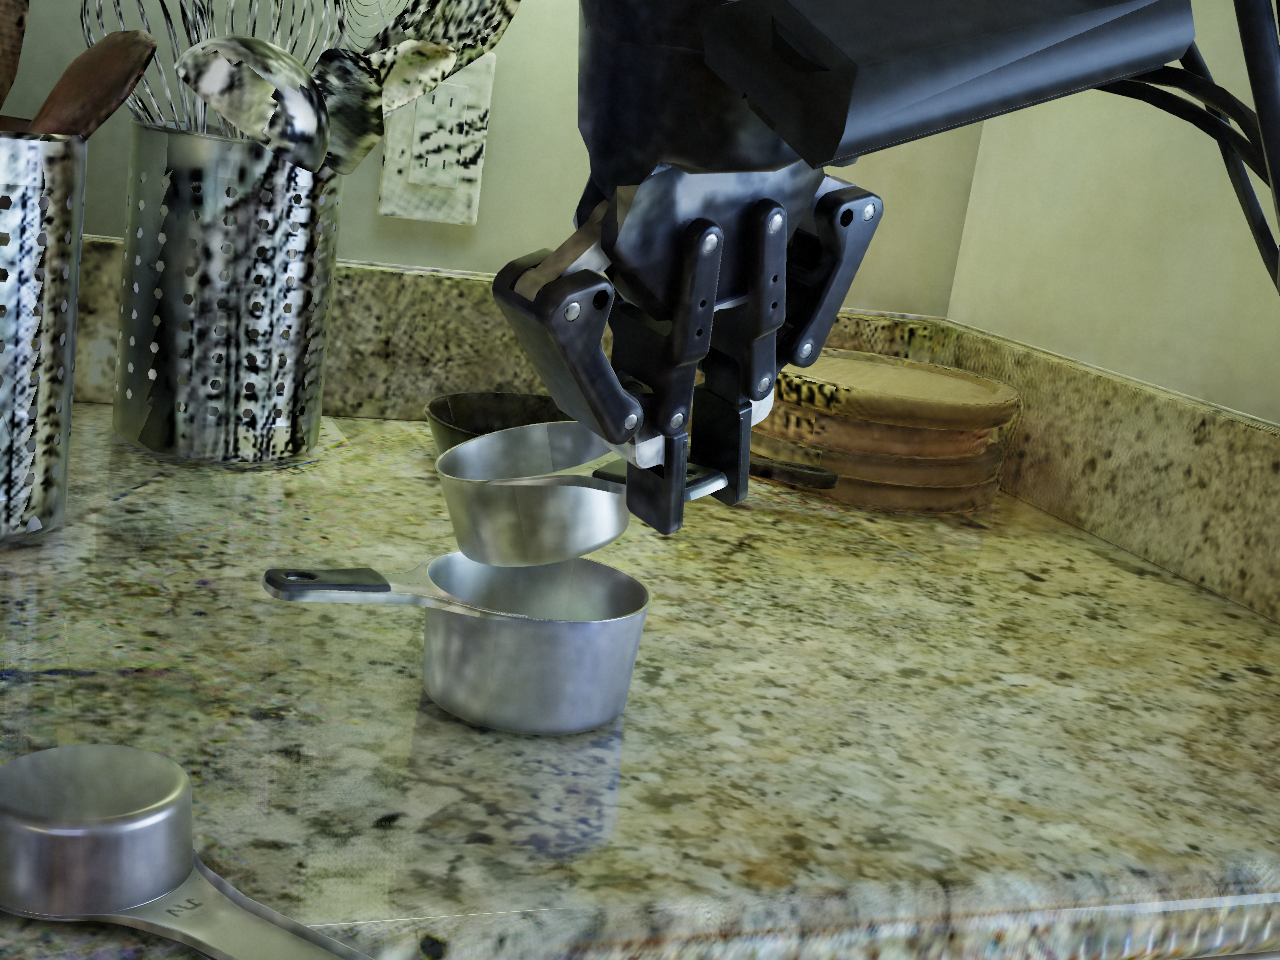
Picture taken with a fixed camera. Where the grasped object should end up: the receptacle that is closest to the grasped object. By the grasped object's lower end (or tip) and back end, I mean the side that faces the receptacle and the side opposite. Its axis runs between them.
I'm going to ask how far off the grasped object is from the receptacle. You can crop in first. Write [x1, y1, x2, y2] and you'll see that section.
[310, 270, 710, 670]
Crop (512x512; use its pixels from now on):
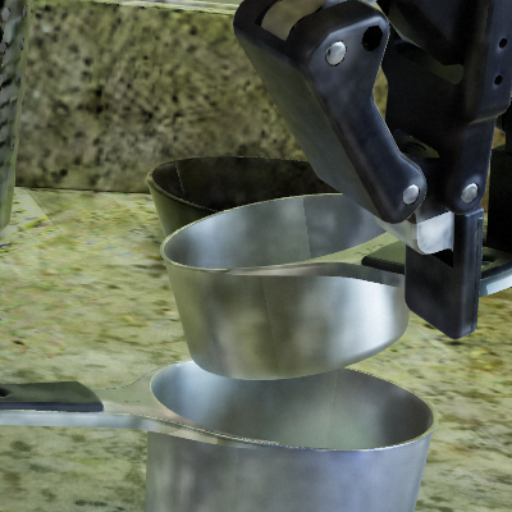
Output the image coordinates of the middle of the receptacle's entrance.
[293, 399]
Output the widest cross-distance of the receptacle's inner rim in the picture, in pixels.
282 px
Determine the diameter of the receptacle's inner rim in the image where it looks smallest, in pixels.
86 px
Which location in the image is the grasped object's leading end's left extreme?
[193, 356]
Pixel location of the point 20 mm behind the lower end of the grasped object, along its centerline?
[290, 277]
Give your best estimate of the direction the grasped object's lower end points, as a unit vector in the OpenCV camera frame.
[0.14, 0.95, 0.30]
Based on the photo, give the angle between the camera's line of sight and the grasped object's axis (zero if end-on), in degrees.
71 degrees
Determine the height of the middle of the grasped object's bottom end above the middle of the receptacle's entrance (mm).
18.2 mm
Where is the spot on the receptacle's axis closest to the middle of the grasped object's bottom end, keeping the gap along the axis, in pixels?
[301, 340]
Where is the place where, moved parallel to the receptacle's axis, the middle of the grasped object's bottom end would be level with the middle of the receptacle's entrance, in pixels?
[293, 400]
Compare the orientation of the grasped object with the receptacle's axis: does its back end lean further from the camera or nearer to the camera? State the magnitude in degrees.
Nearer, 4 degrees
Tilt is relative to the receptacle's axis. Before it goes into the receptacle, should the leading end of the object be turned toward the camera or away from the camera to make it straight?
toward
